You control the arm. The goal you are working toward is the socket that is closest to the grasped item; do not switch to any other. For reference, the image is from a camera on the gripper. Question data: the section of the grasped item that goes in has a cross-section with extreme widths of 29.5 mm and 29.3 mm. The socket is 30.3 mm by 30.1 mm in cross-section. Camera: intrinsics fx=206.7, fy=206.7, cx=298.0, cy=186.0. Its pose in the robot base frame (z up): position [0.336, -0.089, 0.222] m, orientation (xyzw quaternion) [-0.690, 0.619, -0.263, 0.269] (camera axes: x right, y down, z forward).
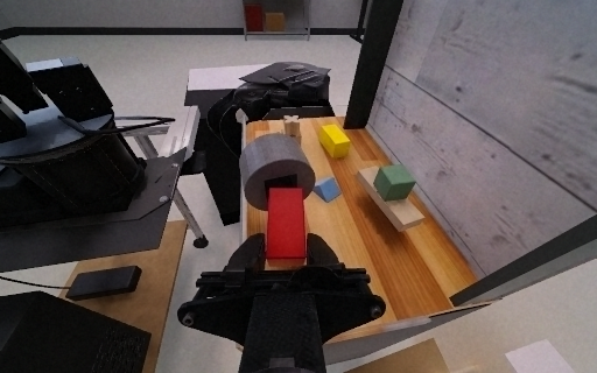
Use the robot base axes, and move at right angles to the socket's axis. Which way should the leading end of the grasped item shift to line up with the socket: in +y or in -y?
+y
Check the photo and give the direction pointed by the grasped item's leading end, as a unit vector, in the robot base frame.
[0.97, 0.13, 0.21]
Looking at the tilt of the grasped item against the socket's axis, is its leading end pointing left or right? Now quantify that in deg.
Right, 17.0°
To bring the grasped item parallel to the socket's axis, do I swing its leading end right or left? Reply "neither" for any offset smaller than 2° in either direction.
Left
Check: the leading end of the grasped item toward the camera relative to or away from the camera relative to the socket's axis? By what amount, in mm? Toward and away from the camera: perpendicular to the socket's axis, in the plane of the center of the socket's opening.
Away, 3.8 mm
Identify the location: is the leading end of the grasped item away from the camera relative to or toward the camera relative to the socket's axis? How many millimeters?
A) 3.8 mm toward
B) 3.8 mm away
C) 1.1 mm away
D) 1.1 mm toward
B
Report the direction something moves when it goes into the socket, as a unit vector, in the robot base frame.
[0.92, 0.39, 0.00]
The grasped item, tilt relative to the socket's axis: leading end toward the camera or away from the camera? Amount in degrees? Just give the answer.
Toward, 9.4°
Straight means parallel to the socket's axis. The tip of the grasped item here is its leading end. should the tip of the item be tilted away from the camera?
yes
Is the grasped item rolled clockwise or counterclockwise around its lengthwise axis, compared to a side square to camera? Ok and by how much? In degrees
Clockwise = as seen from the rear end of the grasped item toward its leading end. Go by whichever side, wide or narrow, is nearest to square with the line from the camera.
Counterclockwise, 0.3°
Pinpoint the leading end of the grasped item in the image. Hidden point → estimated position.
(286, 195)
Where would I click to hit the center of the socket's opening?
(281, 188)
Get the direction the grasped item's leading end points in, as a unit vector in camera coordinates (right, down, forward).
[-0.03, -0.85, 0.53]
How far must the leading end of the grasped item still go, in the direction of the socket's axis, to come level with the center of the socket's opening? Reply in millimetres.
6.9 mm
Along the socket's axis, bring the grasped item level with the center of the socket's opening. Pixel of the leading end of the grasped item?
(284, 190)
